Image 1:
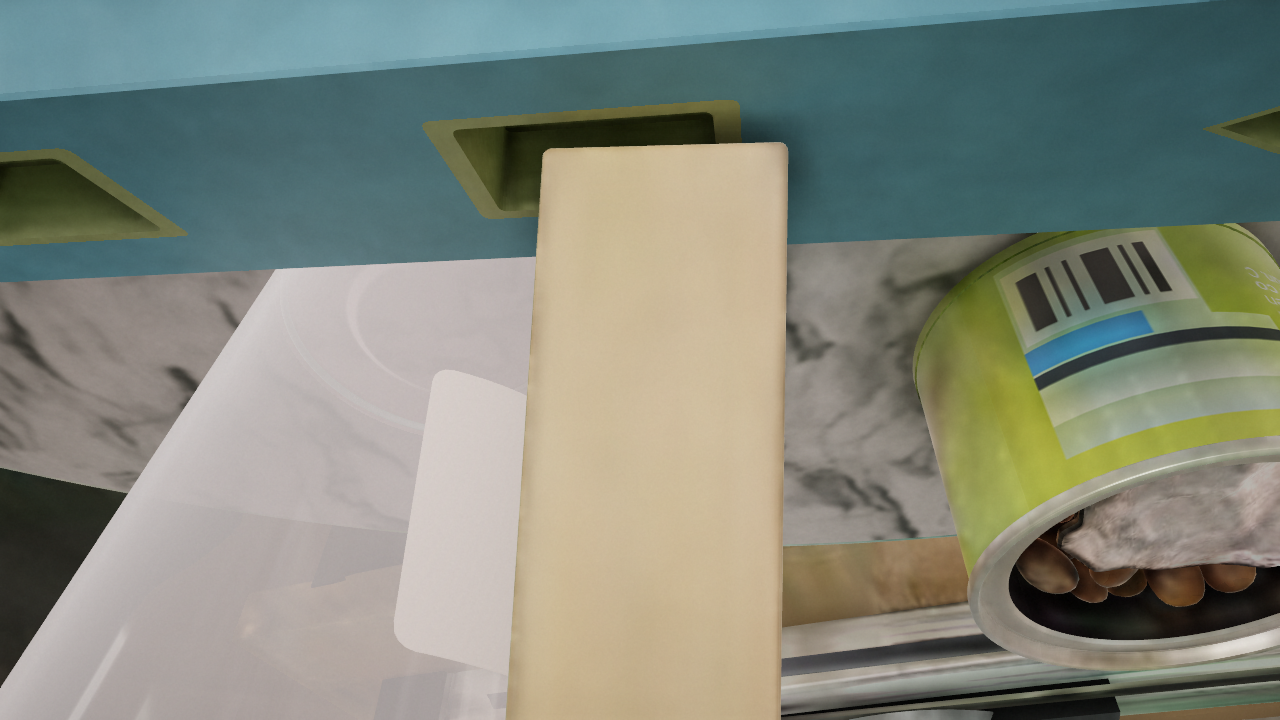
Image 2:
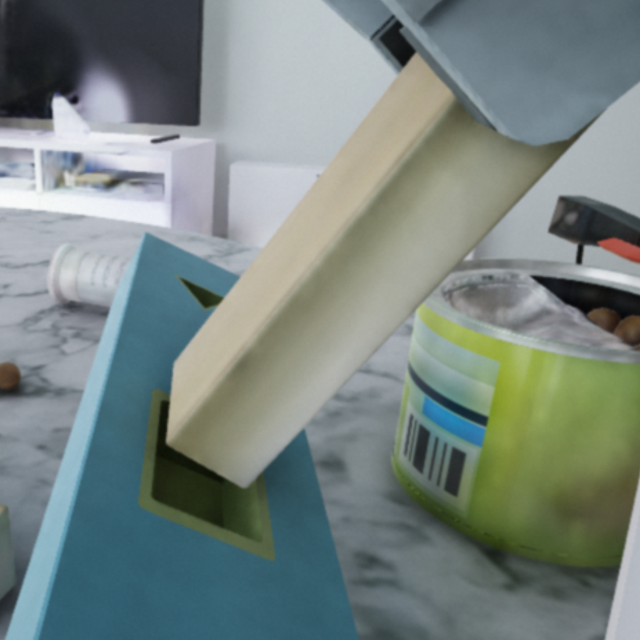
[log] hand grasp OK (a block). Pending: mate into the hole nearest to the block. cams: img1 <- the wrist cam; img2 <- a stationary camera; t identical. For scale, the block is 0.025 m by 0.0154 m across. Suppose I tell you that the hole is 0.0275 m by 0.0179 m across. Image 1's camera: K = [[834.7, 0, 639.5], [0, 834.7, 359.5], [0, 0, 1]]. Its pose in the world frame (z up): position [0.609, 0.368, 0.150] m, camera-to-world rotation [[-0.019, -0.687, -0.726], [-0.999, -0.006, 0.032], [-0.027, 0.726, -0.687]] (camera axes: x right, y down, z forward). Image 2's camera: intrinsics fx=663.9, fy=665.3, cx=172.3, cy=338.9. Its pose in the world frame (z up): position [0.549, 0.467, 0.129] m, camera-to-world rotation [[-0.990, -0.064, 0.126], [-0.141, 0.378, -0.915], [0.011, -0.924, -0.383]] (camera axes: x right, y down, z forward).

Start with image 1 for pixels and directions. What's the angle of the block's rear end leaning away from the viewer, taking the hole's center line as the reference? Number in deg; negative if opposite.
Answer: 8
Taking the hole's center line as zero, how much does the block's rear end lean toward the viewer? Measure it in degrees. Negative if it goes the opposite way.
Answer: -8
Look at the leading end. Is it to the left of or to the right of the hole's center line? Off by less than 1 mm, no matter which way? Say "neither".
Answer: Right
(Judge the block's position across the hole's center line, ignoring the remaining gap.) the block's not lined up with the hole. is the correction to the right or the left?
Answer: to the left
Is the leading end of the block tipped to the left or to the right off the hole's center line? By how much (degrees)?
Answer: Right, 1 degree
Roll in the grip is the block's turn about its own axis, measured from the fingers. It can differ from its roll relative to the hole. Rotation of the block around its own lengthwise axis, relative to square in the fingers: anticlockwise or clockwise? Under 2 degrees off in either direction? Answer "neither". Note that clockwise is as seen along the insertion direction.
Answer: Anticlockwise
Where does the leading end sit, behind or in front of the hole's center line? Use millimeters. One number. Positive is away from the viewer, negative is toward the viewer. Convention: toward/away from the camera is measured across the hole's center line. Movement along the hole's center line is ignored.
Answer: -2.5
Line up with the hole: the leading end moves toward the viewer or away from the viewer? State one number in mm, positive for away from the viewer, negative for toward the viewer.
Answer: 2.5
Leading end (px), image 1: [671, 172]
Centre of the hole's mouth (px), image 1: [595, 167]
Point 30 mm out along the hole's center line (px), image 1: [585, 426]
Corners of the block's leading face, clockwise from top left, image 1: [541, 145], [788, 138], [786, 196], [576, 199]
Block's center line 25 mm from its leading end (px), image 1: [662, 400]
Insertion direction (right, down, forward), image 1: [0.02, -0.95, 0.31]
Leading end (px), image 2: [205, 422]
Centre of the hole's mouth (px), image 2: [207, 464]
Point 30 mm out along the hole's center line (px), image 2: [302, 309]
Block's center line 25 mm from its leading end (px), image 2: [298, 314]
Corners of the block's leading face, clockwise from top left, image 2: [172, 363], [239, 403], [245, 492], [163, 445]
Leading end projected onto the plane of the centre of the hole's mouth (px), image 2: [200, 431]
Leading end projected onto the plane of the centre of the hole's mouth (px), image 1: [671, 156]
